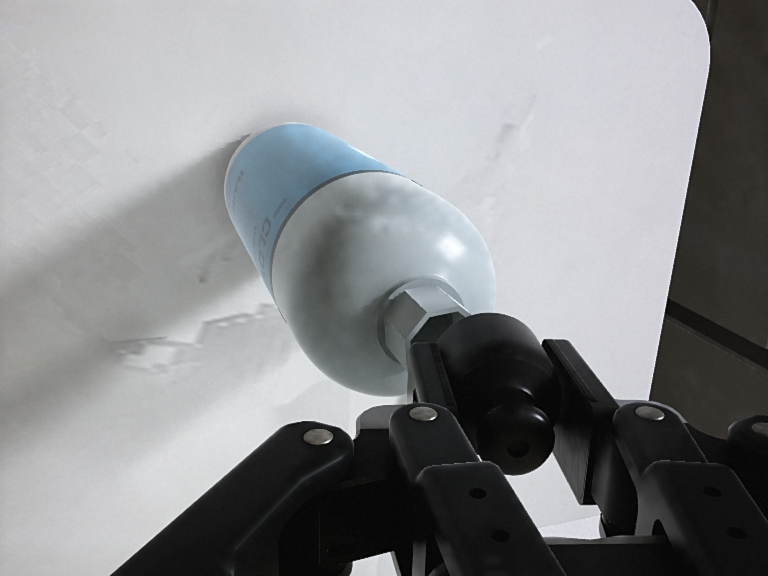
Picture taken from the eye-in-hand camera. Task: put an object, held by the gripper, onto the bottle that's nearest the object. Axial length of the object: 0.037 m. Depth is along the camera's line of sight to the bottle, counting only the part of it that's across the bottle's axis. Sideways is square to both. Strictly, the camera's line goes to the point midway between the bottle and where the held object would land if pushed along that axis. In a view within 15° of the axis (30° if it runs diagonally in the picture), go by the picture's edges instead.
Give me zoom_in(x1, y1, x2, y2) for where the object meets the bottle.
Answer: zoom_in(360, 240, 640, 520)
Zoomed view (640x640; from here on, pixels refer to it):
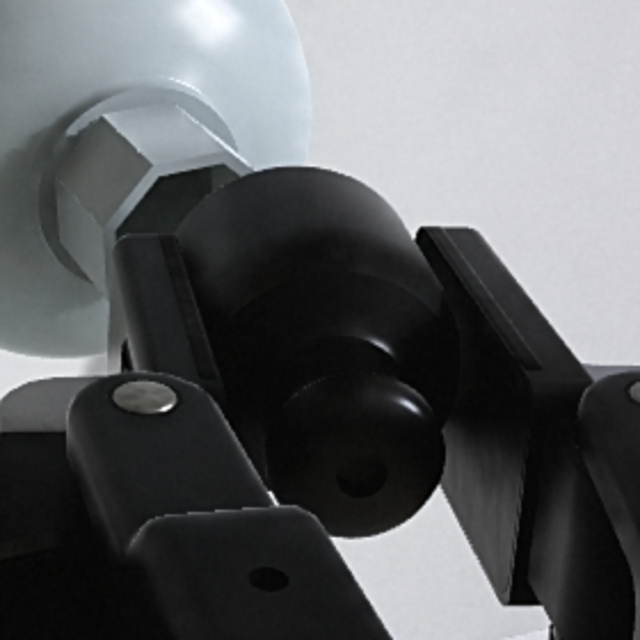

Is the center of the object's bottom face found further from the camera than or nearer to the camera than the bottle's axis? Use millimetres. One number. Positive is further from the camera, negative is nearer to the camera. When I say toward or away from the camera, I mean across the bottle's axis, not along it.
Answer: 5.3

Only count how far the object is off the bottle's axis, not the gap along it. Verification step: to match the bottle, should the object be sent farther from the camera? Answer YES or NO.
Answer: NO

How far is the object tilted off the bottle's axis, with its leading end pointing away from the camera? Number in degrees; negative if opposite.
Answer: 10

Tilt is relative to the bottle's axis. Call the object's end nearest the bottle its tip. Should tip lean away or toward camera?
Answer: toward

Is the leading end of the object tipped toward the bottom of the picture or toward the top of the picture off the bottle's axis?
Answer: Up

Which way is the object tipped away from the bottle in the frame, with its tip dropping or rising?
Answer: rising
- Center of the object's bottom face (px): (285, 280)
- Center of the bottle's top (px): (194, 245)
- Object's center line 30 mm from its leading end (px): (345, 433)
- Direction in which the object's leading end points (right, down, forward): [-0.05, -0.36, 0.93]
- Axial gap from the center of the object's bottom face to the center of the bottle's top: 8.9 mm
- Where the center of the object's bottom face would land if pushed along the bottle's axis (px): (249, 246)
